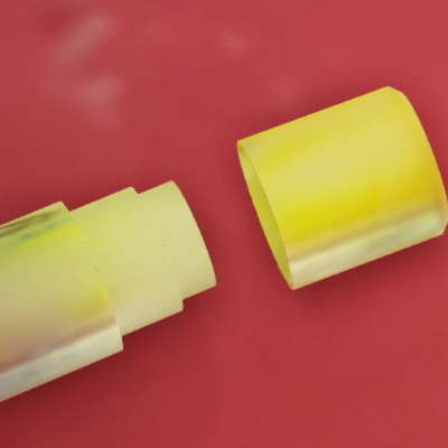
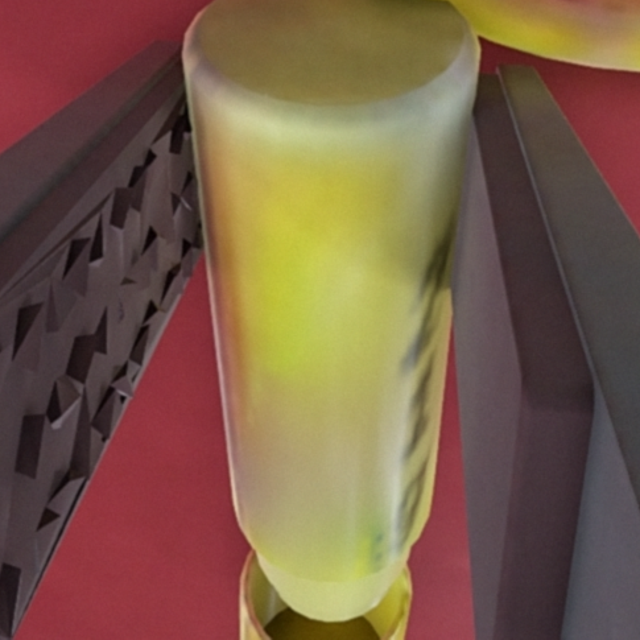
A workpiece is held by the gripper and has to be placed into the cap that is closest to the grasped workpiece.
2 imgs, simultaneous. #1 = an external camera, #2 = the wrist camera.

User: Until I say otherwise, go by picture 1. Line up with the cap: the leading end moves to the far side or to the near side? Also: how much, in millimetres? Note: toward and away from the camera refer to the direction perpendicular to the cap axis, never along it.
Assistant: 1.8 mm to the far side
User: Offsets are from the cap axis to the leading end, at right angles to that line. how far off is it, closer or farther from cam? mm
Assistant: closer, 1.8 mm
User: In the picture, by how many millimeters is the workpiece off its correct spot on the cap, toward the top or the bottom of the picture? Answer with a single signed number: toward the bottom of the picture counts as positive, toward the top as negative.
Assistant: -1.3 mm
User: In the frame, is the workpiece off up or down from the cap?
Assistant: up
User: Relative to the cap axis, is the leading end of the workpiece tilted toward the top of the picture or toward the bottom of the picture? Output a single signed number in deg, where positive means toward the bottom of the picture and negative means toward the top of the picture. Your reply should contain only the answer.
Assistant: -2
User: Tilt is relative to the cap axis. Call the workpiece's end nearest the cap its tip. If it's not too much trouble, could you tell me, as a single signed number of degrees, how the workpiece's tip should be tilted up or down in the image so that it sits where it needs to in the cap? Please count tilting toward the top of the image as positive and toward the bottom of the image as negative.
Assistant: -2°
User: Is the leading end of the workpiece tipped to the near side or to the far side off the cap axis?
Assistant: Far side
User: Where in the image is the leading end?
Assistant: (193, 233)
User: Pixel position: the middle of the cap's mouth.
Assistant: (265, 215)
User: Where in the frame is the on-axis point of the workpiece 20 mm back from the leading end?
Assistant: (69, 284)
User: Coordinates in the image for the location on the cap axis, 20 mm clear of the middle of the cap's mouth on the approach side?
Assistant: (140, 261)
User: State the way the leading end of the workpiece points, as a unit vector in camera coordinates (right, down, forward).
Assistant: [0.90, -0.37, 0.23]
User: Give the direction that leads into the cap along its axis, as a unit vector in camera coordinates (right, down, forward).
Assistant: [0.92, -0.34, 0.19]
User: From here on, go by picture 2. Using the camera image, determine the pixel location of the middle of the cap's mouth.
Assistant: (326, 585)
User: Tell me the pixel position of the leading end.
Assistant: (333, 556)
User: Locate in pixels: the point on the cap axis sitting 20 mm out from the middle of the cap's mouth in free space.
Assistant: (334, 504)
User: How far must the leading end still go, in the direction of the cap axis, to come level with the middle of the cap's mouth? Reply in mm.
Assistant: 11.3 mm
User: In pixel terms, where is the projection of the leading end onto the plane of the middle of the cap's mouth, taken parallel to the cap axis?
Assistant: (329, 600)
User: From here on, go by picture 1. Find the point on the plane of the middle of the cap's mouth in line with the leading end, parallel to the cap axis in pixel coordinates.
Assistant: (263, 207)
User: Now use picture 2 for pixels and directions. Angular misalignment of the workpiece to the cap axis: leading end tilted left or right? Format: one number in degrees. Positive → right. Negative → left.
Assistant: +3
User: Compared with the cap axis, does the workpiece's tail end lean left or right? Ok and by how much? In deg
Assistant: 3° left
